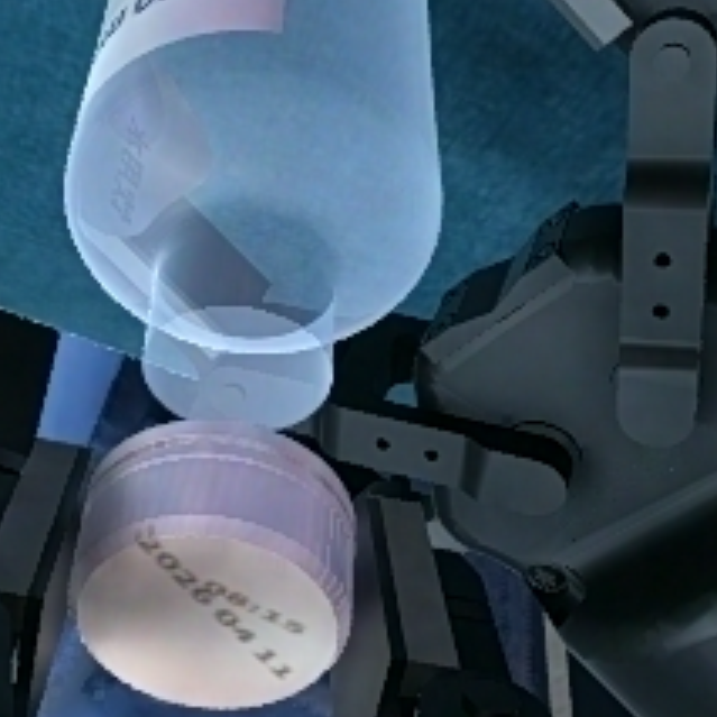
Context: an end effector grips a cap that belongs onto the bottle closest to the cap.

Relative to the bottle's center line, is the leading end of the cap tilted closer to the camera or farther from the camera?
Farther

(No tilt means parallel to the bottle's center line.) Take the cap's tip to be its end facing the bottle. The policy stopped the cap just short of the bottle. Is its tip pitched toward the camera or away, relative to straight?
Its tip is pitched away from the camera.

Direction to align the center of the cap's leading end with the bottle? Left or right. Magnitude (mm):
Right, 0.1 mm

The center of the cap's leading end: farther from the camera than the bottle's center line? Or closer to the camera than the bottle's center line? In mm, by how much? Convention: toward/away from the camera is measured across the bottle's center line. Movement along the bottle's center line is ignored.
Farther, 1.7 mm

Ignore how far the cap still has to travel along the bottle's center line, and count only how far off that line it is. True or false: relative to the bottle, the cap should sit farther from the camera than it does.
False

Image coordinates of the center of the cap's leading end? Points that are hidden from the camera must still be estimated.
[219, 519]

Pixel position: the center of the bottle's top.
[236, 372]

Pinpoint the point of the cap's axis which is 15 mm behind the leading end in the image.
[206, 614]

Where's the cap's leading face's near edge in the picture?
[230, 419]

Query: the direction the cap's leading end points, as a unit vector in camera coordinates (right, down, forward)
[0.10, -0.63, 0.77]

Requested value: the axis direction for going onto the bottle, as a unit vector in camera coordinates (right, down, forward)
[0.09, -0.74, 0.66]

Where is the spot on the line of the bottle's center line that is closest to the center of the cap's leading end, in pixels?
[221, 511]

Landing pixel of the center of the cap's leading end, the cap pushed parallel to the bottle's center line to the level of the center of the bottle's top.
[234, 381]
